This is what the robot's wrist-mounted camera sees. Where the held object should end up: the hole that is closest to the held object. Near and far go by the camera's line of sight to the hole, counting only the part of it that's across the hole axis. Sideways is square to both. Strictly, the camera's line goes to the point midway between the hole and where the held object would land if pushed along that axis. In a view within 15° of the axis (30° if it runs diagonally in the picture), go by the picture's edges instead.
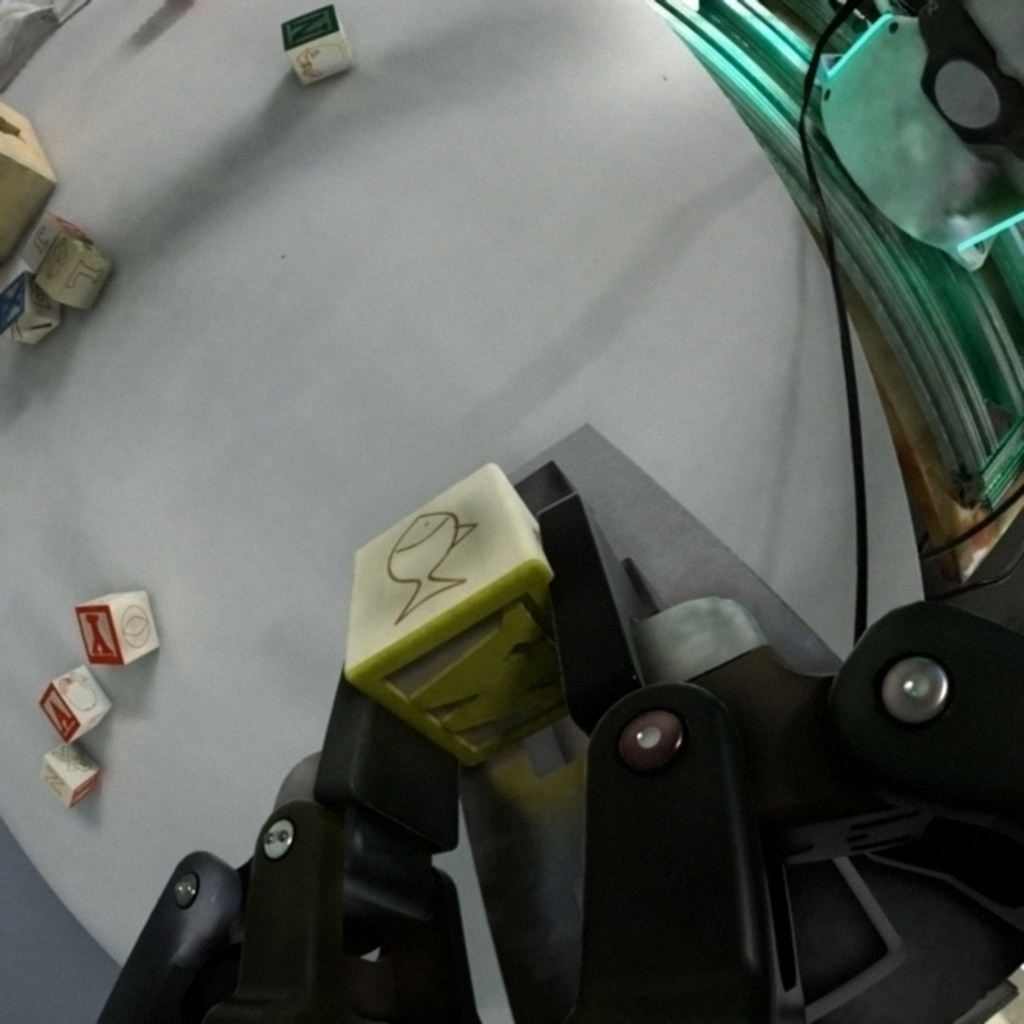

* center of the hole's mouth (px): (589, 658)
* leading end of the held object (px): (525, 664)
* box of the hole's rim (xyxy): [492, 556, 717, 780]
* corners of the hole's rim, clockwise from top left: (492, 643), (629, 556), (717, 672), (536, 780)
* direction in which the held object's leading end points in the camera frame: [0.50, 0.71, 0.50]
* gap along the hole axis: 2.0 mm
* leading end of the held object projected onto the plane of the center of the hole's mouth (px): (531, 670)
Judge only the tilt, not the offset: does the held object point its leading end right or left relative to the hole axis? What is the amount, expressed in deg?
1° left
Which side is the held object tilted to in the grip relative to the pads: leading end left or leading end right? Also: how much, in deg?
1° left
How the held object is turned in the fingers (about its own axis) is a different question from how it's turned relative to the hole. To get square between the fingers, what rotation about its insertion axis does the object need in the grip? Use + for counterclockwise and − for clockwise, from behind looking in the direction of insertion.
-8°
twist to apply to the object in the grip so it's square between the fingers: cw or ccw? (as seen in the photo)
cw
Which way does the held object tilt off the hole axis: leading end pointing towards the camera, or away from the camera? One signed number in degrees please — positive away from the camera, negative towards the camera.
-1
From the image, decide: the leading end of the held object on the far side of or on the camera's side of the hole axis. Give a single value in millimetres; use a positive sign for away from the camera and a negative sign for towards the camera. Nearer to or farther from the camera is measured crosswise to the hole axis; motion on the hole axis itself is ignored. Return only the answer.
7.0
